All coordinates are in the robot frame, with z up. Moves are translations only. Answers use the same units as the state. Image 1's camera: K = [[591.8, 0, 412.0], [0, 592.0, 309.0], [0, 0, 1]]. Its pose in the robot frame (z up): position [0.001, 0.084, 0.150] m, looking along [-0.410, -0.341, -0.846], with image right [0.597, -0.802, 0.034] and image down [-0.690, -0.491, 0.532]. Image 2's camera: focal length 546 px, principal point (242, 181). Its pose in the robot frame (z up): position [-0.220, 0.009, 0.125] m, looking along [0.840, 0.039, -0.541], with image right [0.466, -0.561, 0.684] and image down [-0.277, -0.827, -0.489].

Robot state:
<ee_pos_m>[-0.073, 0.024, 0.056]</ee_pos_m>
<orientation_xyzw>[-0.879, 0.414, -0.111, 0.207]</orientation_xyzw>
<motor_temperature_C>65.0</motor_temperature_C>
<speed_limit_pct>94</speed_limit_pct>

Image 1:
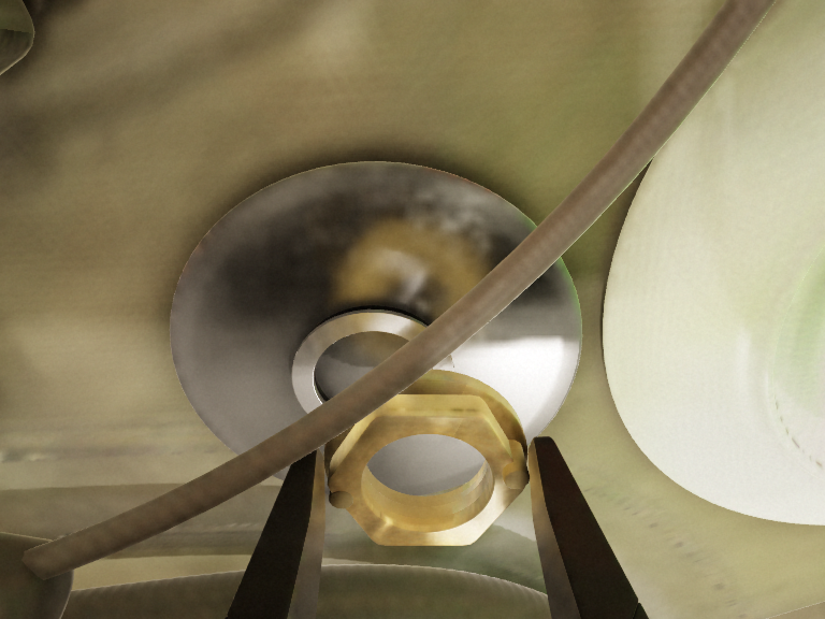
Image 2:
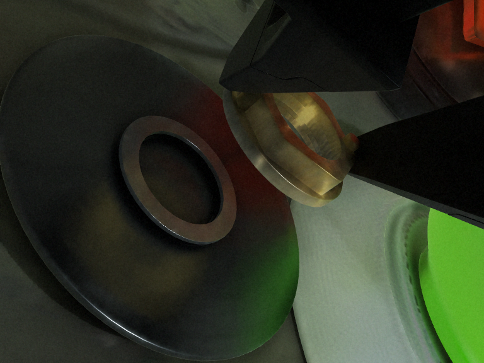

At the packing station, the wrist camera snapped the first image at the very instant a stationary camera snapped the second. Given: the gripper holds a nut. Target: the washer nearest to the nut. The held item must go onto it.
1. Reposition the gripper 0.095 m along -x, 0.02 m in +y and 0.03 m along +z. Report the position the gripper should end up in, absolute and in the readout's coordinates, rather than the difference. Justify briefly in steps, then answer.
Now at [-0.073, 0.024, 0.056]
Move by [-0.095, 0.020, 0.030]
x: -0.073 - 0.095 = -0.168
y: 0.024 + 0.020 = 0.044
z: 0.056 + 0.030 = 0.086
Answer: [-0.168, 0.044, 0.086]
